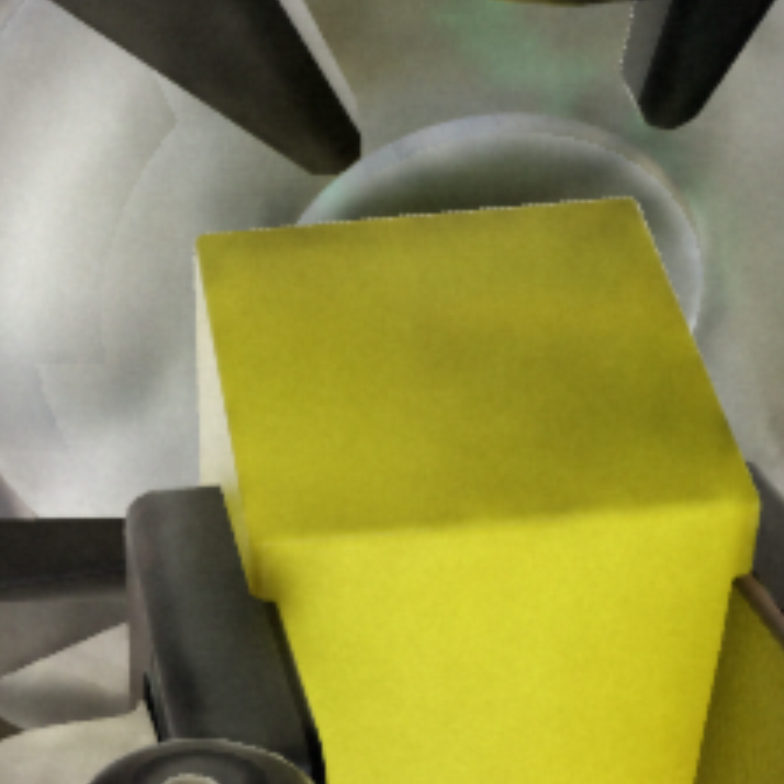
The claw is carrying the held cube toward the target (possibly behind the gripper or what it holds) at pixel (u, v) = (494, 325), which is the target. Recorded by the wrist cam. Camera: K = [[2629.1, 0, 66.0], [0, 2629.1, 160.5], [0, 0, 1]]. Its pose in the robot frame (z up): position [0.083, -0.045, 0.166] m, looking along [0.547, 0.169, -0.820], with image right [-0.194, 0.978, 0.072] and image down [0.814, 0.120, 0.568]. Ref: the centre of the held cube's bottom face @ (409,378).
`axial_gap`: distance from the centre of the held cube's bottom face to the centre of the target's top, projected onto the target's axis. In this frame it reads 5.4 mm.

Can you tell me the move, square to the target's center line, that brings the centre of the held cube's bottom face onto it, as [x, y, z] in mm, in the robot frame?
[-1.4, 6.9, 0.0]

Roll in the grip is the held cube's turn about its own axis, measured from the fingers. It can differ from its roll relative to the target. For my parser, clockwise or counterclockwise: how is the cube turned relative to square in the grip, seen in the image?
counterclockwise

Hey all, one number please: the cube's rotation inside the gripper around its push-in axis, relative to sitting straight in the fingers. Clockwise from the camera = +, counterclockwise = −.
-3°

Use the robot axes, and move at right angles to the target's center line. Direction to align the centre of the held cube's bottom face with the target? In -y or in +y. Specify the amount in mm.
+y, 6.9 mm

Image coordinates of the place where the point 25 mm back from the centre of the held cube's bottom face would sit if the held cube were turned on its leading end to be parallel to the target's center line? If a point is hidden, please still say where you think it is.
(483,640)

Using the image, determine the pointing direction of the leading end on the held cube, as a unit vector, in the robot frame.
[-0.03, -0.01, -1.00]

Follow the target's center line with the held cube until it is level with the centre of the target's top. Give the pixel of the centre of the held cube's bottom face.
(395,329)

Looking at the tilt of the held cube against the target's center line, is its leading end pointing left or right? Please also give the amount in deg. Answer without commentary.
0°

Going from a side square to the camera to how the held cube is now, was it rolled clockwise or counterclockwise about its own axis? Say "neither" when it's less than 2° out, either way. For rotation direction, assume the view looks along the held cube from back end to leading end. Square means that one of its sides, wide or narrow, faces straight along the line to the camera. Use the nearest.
Clockwise

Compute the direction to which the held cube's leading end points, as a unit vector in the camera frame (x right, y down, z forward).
[-0.07, -0.59, 0.80]

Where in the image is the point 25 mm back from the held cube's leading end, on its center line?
(483,649)

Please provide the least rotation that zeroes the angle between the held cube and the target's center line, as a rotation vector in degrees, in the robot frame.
[0, -2, 0]

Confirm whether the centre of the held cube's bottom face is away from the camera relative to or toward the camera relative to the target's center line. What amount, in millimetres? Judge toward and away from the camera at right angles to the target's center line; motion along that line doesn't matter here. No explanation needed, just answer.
Toward, 2.1 mm

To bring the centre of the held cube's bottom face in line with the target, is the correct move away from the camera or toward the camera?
Away

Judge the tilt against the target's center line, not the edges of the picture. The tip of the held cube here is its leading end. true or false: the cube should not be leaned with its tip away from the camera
false
